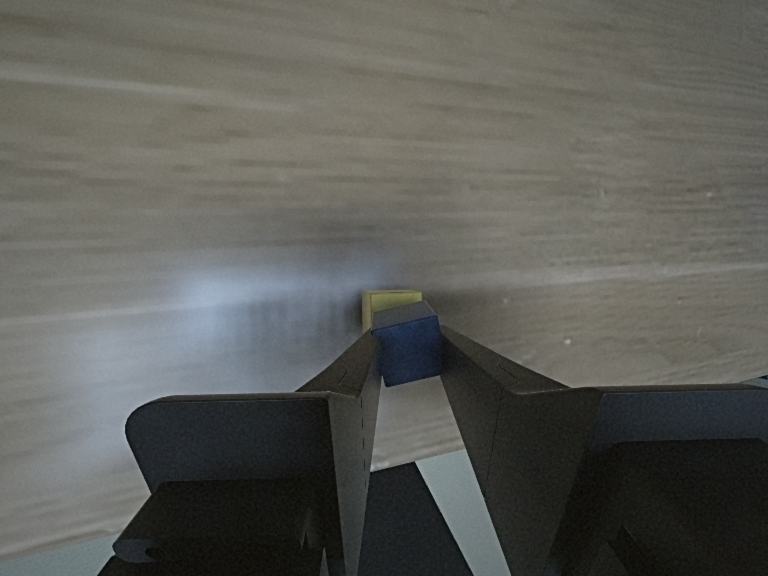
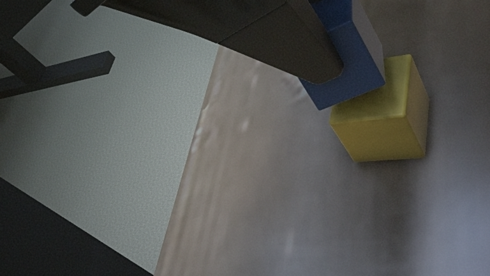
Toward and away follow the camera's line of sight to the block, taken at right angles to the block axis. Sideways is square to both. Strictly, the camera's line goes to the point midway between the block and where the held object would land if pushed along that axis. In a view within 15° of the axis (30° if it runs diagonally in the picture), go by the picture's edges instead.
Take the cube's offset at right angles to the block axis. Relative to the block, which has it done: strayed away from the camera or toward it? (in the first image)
away

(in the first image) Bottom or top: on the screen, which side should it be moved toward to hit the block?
top

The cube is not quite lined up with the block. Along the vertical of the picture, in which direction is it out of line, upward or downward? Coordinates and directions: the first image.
Downward

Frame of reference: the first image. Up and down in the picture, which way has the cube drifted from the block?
Down

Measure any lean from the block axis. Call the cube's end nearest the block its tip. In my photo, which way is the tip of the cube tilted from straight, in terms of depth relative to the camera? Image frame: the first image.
Away from the camera

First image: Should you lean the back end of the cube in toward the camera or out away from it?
away

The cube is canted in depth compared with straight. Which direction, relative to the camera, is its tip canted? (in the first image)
Away from the camera

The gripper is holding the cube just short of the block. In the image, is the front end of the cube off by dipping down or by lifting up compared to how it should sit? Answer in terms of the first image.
up

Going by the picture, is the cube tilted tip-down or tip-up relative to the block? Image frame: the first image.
tip-up

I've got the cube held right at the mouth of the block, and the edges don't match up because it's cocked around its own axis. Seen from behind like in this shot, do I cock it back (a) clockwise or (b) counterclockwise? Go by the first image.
a
